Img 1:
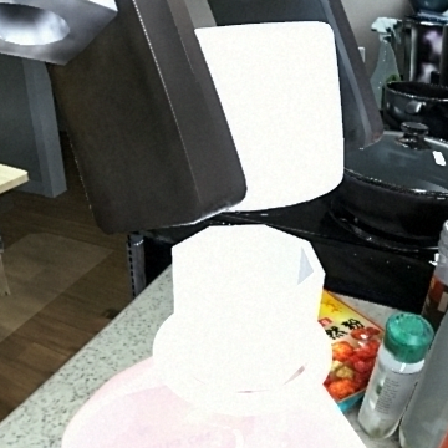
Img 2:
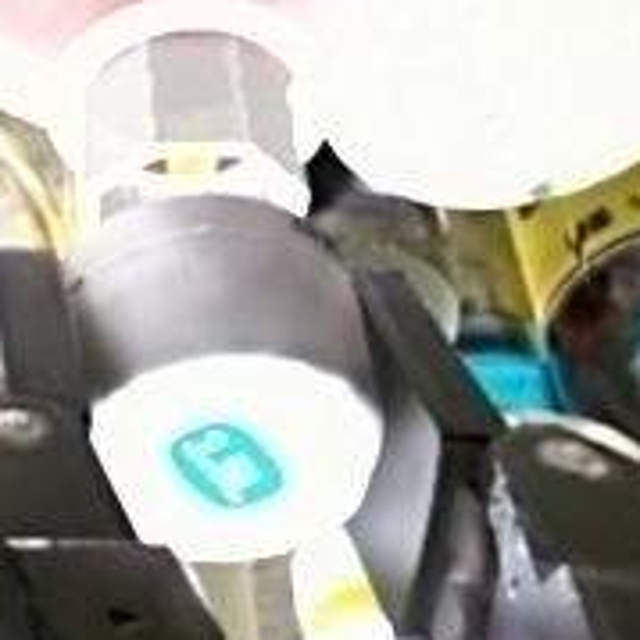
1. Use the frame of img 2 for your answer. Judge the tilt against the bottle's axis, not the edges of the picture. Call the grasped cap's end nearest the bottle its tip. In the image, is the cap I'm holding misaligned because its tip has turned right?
No
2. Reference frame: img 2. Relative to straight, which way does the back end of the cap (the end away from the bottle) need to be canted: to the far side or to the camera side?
Far side
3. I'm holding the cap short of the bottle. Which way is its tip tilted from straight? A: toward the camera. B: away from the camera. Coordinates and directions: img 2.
B
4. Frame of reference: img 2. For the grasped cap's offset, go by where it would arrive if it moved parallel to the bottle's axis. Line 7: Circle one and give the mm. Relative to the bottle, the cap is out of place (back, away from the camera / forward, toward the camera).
Forward, toward the camera, 1.8 mm
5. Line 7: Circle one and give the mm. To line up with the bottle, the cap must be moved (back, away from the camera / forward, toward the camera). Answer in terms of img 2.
Back, away from the camera, 1.8 mm
